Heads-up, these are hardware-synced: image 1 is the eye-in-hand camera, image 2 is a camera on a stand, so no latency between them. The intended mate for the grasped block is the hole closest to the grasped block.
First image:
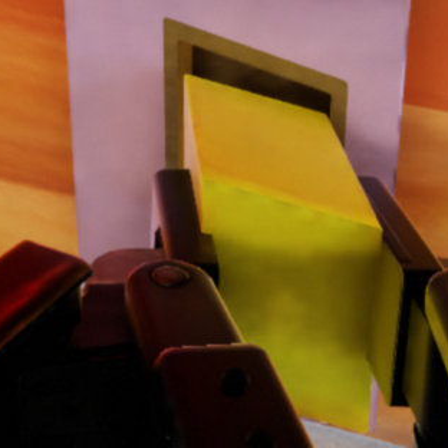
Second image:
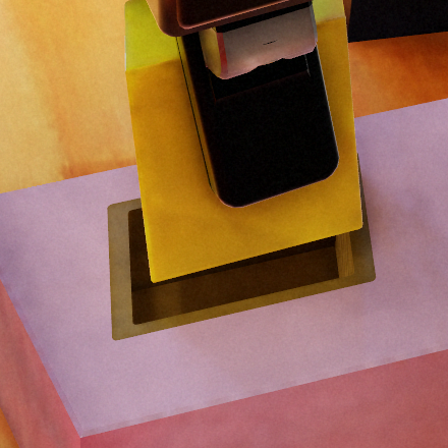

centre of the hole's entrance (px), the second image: [240, 242]
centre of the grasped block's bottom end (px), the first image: [253, 182]
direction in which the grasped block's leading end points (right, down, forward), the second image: [0.09, 0.86, 0.50]
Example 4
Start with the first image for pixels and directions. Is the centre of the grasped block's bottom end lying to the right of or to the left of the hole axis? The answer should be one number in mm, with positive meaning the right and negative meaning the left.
1.1
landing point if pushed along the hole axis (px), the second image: [254, 236]
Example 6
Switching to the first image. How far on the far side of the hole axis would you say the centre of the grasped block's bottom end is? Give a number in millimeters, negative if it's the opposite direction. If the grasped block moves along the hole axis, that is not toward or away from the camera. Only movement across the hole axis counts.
2.8
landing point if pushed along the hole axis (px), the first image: [255, 172]
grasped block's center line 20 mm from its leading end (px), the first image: [269, 241]
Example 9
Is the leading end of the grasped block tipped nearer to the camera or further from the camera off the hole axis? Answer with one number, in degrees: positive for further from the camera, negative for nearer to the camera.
4
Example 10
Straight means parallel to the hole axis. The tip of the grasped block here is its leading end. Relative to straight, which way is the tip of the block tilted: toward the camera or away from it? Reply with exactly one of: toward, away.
away
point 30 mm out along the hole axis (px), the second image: [244, 102]
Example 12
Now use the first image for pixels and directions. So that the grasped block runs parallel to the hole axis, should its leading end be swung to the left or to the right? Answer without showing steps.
right
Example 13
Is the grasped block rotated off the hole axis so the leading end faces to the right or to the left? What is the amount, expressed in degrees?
12° left
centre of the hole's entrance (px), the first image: [252, 158]
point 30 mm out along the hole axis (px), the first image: [236, 249]
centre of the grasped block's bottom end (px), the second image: [254, 218]
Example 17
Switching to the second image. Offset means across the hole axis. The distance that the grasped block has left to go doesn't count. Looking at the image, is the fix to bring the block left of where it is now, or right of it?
The fix is to bring it left.
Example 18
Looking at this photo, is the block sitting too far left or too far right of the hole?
It's sitting too far right.
